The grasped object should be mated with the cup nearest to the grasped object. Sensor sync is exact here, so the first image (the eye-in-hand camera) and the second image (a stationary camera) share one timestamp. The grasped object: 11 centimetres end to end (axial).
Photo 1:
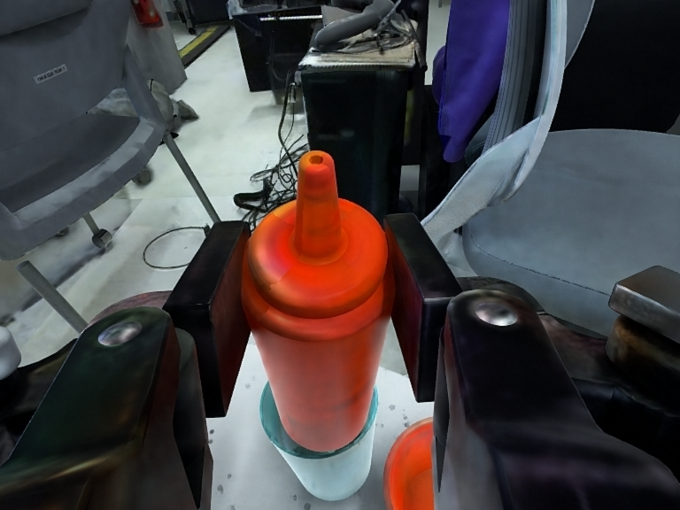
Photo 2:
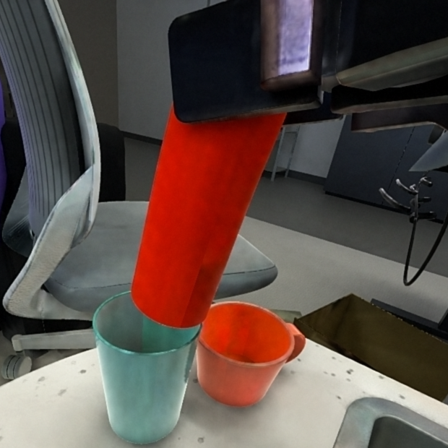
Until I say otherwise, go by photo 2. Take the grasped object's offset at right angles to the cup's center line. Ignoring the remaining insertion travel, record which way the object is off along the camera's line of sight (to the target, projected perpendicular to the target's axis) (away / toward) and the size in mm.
Toward, 1.7 mm
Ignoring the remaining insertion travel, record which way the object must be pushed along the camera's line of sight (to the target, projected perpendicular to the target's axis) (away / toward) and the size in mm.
Away, 1.7 mm
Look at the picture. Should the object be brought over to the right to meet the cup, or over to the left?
left
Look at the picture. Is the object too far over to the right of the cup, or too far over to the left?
right
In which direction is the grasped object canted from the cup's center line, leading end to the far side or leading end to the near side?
far side
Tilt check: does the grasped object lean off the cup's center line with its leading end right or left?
left
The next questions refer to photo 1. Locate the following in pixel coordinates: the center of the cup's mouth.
(318, 398)
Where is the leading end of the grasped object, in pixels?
(324, 402)
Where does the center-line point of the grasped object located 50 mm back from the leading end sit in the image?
(325, 352)
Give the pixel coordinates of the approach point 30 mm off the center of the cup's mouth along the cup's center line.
(308, 356)
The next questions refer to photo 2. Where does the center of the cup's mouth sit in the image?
(149, 317)
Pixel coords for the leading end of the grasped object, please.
(169, 301)
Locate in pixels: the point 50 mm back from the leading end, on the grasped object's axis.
(214, 191)
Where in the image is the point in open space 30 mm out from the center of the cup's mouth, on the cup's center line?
(152, 256)
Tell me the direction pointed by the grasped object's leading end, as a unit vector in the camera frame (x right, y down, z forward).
[-0.37, 0.79, 0.50]
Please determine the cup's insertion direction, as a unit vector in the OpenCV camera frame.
[-0.12, 0.85, 0.52]
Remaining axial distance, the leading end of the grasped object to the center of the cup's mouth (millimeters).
9.9 mm
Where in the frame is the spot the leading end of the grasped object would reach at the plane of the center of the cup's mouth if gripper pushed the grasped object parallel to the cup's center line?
(168, 320)
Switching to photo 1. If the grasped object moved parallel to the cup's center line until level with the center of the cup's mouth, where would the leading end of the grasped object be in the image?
(326, 415)
